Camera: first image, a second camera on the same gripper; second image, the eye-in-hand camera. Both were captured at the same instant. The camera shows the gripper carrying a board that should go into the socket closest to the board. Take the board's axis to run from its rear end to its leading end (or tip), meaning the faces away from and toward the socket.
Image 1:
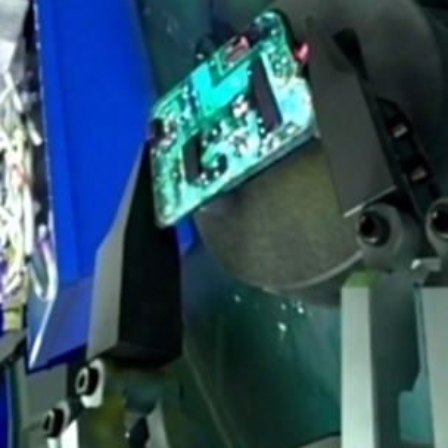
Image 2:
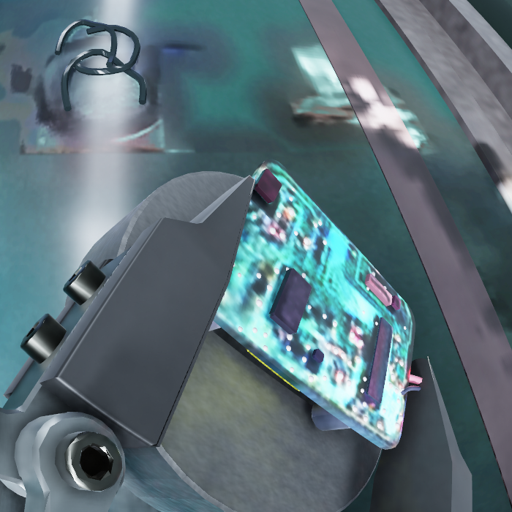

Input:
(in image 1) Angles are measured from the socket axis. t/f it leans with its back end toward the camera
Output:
true
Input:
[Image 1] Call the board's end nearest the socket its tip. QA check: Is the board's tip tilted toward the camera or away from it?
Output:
The tip is tilted 5.7° away from the camera.
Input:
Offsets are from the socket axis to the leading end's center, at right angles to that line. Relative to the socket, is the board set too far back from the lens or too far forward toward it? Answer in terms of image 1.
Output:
Too far forward toward the lens, 1.9 mm.
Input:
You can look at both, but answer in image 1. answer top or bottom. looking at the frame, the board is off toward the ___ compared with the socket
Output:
bottom
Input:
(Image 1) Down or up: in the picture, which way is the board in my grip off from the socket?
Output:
down
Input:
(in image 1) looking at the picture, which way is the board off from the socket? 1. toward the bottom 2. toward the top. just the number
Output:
1
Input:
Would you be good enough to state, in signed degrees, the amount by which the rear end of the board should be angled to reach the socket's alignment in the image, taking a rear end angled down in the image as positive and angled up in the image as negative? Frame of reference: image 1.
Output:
-4.1°
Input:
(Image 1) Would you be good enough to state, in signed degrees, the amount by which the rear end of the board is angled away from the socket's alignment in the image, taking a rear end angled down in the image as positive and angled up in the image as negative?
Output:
+4.1°
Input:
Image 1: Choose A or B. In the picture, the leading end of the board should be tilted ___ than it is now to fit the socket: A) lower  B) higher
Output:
A
